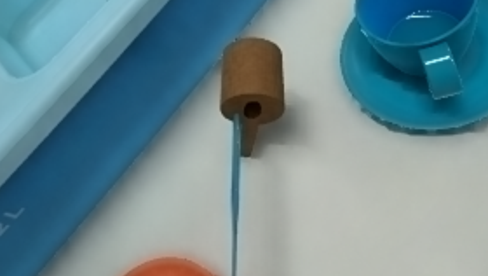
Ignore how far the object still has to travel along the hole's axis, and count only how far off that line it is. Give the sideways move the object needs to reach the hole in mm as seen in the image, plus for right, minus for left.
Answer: +7.7 mm

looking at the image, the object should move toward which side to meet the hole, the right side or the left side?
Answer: the right side
